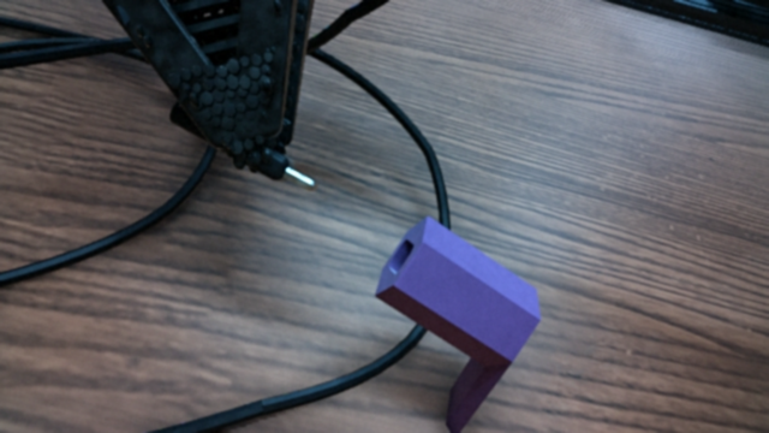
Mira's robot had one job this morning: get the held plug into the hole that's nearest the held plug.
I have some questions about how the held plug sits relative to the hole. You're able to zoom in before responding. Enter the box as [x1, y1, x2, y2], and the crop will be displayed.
[140, 60, 470, 390]
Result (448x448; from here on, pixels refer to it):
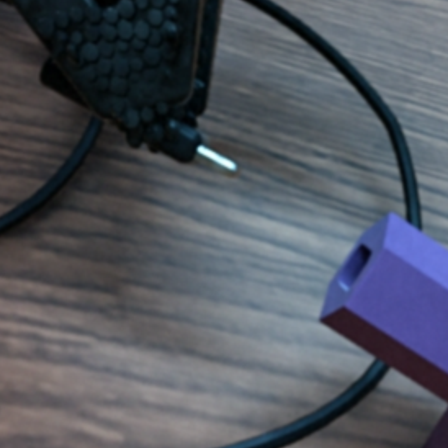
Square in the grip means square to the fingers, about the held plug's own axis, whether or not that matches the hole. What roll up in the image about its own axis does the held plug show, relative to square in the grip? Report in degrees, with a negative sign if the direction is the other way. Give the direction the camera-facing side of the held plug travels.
-1
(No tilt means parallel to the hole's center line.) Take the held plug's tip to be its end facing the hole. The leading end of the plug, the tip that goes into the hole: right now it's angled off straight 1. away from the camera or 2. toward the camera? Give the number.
2
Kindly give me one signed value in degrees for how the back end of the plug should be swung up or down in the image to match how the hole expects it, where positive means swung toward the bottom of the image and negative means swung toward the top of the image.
-4°
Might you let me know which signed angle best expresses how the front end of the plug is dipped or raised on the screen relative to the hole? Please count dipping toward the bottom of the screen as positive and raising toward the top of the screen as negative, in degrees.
-4°
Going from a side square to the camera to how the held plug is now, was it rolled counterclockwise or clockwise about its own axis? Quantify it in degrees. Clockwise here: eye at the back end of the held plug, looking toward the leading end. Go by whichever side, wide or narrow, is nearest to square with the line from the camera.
1° clockwise
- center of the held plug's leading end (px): (238, 174)
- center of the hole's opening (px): (354, 266)
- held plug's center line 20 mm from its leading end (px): (132, 115)
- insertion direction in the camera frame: [0.82, 0.55, 0.16]
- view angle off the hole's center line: 77°
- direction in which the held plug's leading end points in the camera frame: [0.87, 0.49, 0.04]
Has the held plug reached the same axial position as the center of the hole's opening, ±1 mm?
no
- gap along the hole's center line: 25.3 mm
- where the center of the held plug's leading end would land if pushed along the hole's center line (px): (361, 255)
